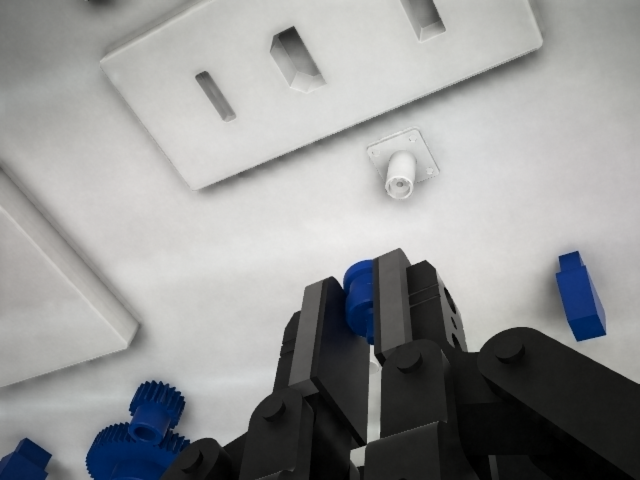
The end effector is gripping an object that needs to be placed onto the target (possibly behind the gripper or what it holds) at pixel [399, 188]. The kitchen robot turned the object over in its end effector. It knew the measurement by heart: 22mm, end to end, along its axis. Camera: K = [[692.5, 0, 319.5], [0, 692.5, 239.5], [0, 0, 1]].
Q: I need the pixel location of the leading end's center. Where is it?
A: (370, 279)
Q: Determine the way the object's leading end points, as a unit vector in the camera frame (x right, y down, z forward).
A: [0.02, -0.60, 0.80]
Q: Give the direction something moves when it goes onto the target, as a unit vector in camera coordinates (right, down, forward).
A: [0.17, -0.61, 0.78]
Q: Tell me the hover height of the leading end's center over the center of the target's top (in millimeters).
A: 37.5 mm
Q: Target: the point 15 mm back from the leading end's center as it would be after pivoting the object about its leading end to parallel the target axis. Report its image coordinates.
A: (364, 320)
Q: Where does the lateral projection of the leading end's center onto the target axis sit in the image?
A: (387, 270)
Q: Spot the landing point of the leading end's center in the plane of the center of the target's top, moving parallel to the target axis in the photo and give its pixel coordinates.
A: (384, 197)
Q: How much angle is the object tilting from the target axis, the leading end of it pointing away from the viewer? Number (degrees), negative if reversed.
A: 1
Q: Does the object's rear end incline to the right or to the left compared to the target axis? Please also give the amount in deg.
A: Right, 8°
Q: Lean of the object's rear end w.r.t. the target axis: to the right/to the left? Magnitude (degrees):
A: Right, 8°
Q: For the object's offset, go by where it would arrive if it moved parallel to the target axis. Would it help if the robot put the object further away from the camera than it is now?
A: No
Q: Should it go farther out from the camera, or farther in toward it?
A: Farther in toward the camera, 3.9 mm.
